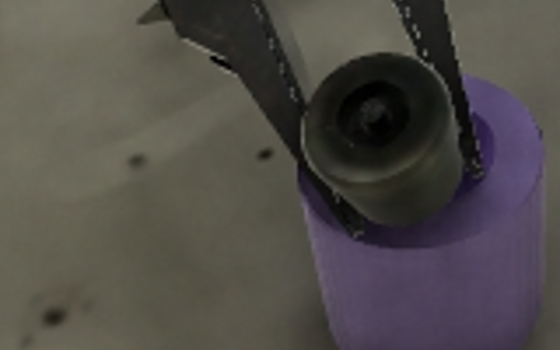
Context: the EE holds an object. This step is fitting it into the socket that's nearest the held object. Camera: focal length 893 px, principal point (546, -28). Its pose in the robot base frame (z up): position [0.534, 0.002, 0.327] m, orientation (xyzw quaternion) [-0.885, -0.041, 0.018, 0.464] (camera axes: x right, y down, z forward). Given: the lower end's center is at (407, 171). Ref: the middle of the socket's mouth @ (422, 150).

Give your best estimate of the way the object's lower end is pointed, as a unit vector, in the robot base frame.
[0.09, 0.34, -0.94]
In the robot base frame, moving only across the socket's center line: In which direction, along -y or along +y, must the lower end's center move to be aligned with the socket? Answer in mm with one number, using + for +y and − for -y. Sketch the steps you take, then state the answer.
Move right ≈ 2.6 mm, along [0.96, 0.29, 0.00]
Move farther from the camera ≈ 6.9 mm, along [-0.29, 0.96, 0.00]
y: 2.6 × 0.29 + 6.9 × 0.96 = 7.4 mm
=> 7.4
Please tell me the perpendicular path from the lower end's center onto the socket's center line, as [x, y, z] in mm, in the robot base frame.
[0.6, 7.4, 0.0]
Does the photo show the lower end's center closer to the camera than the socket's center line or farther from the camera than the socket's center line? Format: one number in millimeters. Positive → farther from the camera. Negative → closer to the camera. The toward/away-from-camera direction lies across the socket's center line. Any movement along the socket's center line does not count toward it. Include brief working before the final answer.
Lower end at (407, 171), socket at (422, 150)
Gap along the axis ≈ 3.1 mm
Pushed straight in, it lands at (408, 185)
Its miss has a component of 33.0 px closer to the camera
Scale that way ≈ 4.78 px/mm
Offset = 33.0 / 4.78 = 6.9 mm
=> -6.9
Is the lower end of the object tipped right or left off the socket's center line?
Right
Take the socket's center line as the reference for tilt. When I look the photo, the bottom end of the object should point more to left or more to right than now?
left
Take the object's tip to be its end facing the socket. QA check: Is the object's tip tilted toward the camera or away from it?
The tip is tilted 18° away from the camera.
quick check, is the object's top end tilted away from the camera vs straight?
no
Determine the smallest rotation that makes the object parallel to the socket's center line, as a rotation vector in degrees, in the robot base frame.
[-20, 5, 0]
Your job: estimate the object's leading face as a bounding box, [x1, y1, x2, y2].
[348, 117, 465, 229]
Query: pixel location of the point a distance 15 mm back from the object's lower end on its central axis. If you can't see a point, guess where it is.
(380, 127)
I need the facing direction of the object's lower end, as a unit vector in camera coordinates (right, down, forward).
[0.11, 0.58, 0.80]
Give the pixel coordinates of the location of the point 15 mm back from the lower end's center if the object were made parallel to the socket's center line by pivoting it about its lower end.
(398, 97)
